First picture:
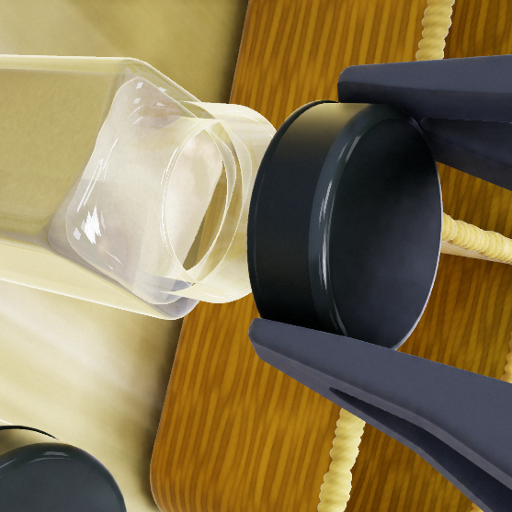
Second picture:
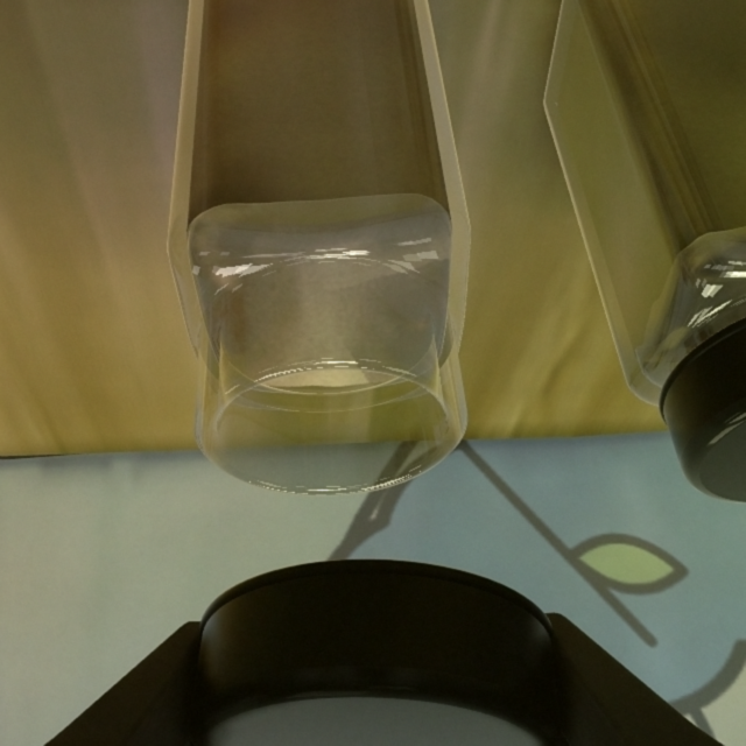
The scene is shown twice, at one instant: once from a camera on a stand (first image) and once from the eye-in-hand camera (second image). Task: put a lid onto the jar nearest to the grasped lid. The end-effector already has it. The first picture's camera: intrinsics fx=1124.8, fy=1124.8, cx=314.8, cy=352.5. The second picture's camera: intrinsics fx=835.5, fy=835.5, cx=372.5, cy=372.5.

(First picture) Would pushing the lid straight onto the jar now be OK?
Not yet. Tilt the lid's rear end 3° toward the bottom of the picture and 8° toward the viewer, pivoting on its leading end. Shift the lid 1.9 mm toward the top of the picture and 5.4 mm away from the viewer. Then slide it straight on.
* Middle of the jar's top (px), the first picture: (232, 206)
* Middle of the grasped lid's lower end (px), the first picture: (319, 230)
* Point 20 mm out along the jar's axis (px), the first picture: (311, 218)
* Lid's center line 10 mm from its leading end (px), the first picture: (370, 234)
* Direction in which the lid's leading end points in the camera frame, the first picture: [-0.84, -0.13, 0.52]
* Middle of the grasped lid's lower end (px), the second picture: (376, 641)
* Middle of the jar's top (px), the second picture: (334, 439)
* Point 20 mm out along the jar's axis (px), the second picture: (342, 579)
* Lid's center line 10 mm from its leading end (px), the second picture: (374, 724)
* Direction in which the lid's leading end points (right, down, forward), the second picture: [0.03, -0.76, 0.65]
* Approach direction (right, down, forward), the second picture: [-0.08, -0.82, 0.56]
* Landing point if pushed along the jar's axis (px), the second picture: (361, 453)
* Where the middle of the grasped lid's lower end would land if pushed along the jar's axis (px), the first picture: (210, 213)
